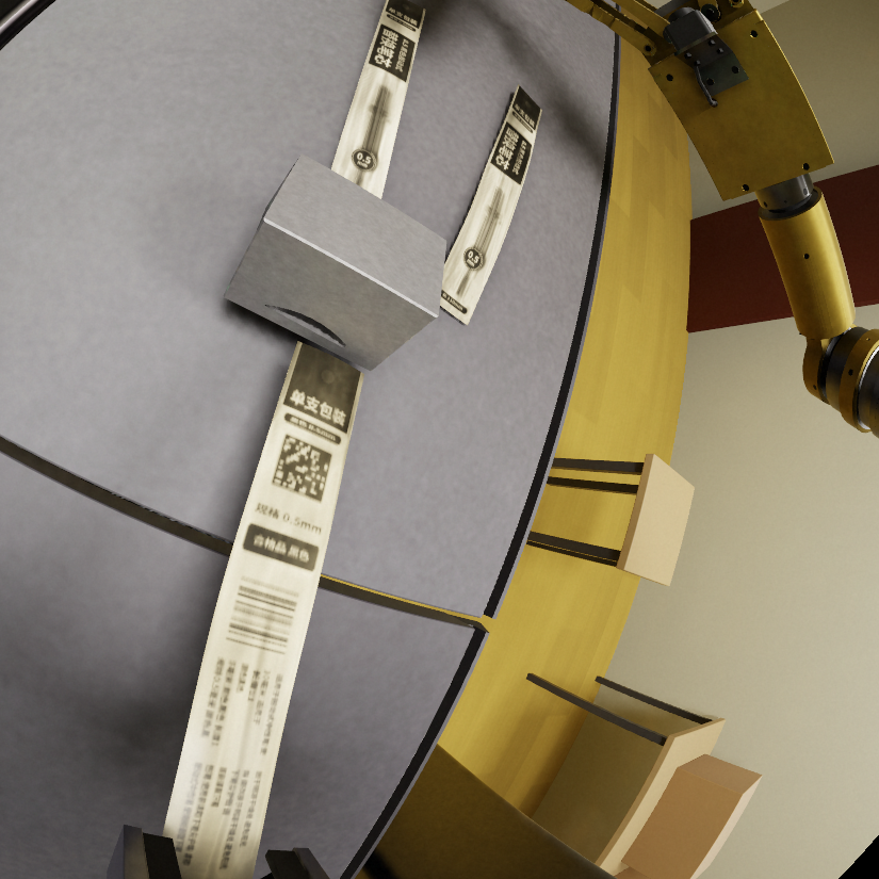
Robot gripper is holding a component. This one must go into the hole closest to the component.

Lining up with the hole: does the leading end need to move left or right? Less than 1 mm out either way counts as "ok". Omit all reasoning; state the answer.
left

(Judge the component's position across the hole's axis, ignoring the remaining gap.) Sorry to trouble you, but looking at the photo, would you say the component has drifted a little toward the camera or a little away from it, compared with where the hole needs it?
away

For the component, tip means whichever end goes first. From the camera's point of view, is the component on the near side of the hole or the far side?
The far side.

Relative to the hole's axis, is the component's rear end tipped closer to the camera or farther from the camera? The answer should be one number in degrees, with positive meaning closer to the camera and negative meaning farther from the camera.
+1

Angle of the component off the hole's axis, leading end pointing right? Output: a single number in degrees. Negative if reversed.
-1

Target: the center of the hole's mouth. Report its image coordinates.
(308, 323)

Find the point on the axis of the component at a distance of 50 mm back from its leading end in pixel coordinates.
(297, 492)

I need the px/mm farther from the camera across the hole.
1.9

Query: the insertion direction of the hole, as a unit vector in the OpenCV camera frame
[0.20, -0.82, 0.53]

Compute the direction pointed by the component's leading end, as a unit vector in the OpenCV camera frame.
[0.19, -0.81, 0.55]

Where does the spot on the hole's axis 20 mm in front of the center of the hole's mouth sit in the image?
(292, 370)
